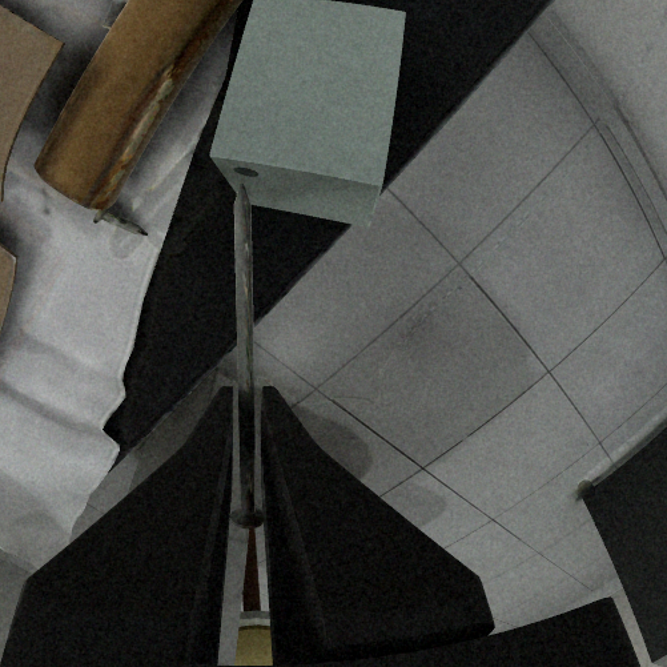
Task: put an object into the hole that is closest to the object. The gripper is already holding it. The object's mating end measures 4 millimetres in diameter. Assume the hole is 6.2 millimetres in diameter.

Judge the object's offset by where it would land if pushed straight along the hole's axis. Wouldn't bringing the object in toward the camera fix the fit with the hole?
Yes

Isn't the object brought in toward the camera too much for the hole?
No

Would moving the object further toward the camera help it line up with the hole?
Yes

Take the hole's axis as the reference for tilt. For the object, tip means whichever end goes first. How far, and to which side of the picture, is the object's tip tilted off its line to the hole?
15° to the left

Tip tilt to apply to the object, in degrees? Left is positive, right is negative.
-15°

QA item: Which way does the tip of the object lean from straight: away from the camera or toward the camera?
The tip leans 7° toward the camera.

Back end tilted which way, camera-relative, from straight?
Away from the camera.

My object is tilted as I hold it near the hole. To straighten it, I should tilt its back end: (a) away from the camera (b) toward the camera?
b
